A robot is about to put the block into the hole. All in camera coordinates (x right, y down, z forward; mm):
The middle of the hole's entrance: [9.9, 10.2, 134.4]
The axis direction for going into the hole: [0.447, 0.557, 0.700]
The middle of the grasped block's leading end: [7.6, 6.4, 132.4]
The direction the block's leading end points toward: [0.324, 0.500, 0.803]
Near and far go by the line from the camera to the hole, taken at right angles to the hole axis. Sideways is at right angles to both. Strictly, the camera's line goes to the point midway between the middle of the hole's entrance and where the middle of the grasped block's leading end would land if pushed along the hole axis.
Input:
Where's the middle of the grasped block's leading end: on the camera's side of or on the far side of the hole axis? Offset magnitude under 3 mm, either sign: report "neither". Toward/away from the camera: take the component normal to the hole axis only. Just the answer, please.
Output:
neither

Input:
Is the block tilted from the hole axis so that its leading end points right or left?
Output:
left

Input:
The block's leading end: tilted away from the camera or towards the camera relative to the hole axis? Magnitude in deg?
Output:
away, 9°
